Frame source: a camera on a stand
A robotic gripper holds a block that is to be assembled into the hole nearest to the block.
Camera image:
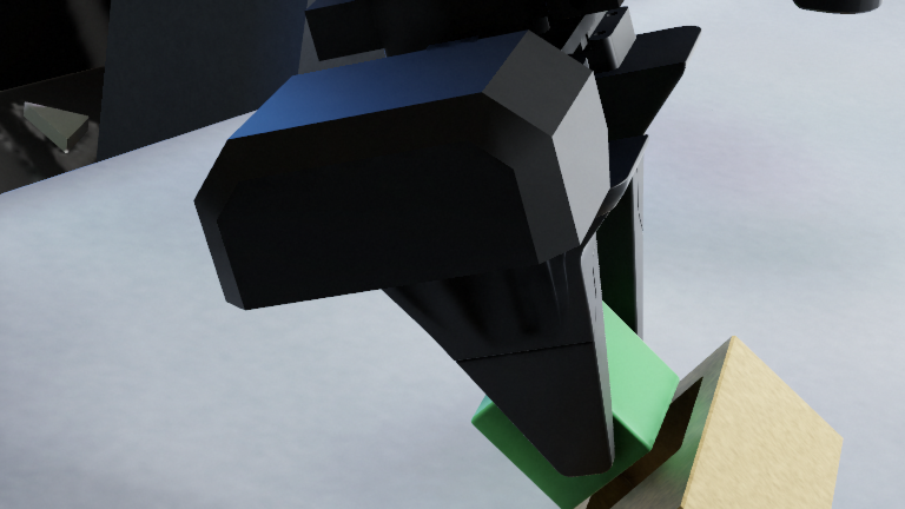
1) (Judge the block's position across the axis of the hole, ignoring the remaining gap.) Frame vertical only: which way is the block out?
Toward the bottom
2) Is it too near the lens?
No
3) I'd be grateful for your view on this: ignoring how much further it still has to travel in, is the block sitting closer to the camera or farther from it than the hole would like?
farther
